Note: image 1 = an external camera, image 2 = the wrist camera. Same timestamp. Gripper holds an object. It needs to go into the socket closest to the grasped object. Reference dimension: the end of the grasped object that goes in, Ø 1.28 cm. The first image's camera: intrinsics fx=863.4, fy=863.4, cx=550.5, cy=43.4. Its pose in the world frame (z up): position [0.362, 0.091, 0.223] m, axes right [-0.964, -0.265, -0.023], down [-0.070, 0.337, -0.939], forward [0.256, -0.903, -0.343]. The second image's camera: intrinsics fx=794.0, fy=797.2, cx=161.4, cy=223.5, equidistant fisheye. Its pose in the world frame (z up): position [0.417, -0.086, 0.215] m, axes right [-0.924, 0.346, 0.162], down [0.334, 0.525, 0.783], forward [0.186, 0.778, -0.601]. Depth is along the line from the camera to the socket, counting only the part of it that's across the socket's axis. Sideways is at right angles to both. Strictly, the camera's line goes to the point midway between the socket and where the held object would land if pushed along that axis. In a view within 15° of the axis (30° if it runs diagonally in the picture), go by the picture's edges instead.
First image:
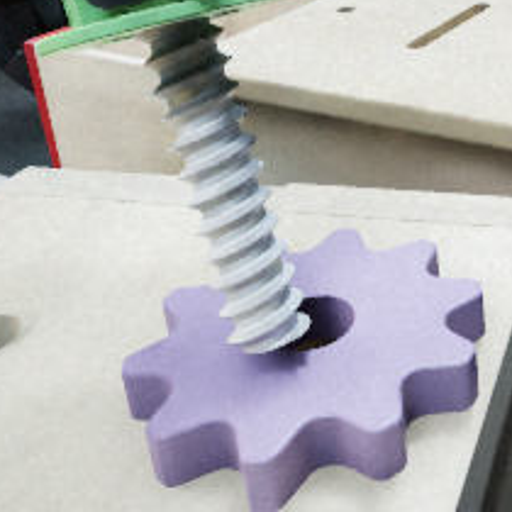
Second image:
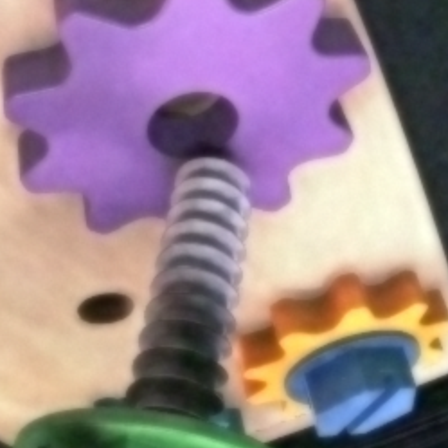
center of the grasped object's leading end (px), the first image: [274, 336]
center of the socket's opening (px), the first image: [311, 321]
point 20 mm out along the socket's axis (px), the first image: [294, 208]
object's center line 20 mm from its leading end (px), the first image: [235, 205]
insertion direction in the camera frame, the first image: [0.02, 0.94, 0.34]
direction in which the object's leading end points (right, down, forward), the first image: [0.25, 0.96, 0.09]
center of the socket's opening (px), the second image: [193, 127]
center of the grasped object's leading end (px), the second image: [212, 181]
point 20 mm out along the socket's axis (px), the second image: [222, 239]
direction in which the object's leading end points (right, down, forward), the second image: [0.17, -0.74, 0.65]
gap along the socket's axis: 3.7 mm
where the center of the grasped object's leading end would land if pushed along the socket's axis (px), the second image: [207, 162]
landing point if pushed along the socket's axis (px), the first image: [278, 357]

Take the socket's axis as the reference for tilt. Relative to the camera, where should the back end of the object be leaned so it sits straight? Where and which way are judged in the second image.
Away from the camera

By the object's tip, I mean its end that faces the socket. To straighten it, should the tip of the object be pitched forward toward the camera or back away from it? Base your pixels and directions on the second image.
The tip should be pitched forward toward the camera.

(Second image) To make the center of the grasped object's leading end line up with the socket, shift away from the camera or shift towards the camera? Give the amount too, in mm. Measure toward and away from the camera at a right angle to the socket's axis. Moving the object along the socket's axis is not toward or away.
8.4 mm towards

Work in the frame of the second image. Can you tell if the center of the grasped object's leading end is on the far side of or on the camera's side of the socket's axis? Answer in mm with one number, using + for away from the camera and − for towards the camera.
+8.4

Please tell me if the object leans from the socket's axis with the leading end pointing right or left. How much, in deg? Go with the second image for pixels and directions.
18° right

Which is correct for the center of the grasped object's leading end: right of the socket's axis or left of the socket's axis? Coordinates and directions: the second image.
right

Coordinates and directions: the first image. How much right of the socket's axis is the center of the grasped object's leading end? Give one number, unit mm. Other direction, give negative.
-5.4
